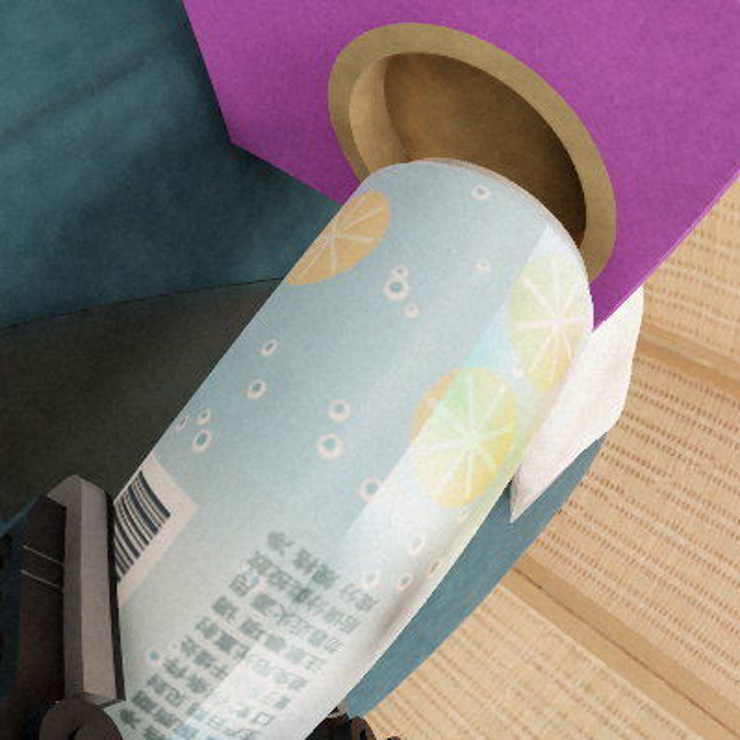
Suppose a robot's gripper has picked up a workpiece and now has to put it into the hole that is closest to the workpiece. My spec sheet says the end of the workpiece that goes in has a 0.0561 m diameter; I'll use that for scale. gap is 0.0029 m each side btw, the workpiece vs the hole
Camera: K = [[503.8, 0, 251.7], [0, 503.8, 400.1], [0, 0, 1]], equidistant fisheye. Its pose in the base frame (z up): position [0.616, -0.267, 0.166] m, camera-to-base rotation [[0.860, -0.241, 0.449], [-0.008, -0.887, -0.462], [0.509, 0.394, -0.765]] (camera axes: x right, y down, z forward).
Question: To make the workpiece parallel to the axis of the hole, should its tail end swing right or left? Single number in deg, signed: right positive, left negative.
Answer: -4
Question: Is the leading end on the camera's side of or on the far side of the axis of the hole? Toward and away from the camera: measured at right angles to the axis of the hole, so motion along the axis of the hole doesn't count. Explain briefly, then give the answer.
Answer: Leading end at (484, 247), hole at (458, 174)
Gap along the axis ≈ 11.6 mm
Pushed straight in, it lands at (510, 215)
Its miss has a component of 3.3 px towards the camera
Scale that way ≈ 2.7 px/mm
Offset = 3.3 / 2.7 = 1.2 mm
So: camera's side
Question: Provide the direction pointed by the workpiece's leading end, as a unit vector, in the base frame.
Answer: [0.75, 0.67, -0.04]
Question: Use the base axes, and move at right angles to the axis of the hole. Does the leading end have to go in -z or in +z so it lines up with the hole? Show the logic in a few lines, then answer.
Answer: Move right ≈ -14.3 mm, along [0.44, -0.56, 0.70]
Move away from the camera ≈ 1.2 mm, along [0.43, -0.55, -0.71]
z: -14.3 × 0.7 + 1.2 × -0.71 = -10.9 mm
So: -z
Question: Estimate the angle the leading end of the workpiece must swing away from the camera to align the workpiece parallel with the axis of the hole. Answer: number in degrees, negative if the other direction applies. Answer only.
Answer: 1
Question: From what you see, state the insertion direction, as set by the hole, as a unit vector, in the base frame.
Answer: [0.79, 0.62, 0.00]
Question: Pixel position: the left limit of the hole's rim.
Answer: (351, 93)
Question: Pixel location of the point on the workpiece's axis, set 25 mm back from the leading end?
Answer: (423, 337)
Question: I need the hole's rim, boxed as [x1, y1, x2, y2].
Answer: [349, 52, 585, 277]
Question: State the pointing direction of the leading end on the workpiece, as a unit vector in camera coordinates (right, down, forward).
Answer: [0.62, -0.79, 0.06]
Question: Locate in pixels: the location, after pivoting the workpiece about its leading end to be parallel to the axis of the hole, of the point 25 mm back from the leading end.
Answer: (416, 330)
